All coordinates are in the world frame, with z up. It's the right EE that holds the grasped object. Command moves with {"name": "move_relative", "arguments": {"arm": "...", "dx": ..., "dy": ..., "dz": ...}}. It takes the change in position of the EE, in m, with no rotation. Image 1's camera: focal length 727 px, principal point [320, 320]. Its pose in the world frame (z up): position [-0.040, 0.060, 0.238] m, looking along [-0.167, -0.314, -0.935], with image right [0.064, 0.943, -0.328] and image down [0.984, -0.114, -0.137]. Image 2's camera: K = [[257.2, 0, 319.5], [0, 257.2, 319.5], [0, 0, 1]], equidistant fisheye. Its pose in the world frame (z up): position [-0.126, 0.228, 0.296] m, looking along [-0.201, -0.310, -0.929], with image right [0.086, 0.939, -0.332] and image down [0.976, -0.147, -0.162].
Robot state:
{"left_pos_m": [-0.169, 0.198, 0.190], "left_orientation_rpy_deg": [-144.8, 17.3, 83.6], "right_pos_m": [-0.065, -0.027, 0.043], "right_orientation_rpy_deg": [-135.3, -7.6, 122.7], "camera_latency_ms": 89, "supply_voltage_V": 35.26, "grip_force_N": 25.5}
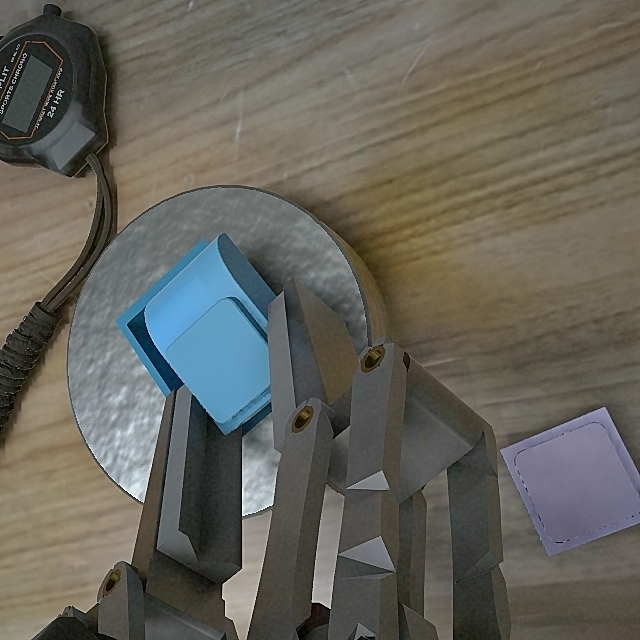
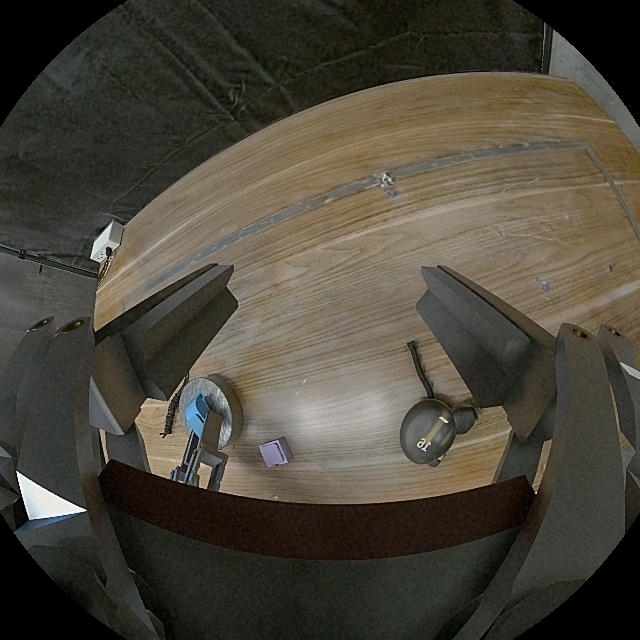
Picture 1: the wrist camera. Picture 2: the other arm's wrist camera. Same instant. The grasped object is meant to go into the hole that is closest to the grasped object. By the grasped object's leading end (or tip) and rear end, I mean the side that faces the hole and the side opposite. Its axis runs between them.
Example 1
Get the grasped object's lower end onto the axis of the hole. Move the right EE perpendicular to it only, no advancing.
{"name": "move_relative", "arguments": {"arm": "right", "dx": 0.004, "dy": -0.017, "dz": 0.000}}
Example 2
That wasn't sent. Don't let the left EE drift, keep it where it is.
{"name": "move_relative", "arguments": {"arm": "left", "dx": 0.000, "dy": 0.000, "dz": 0.000}}
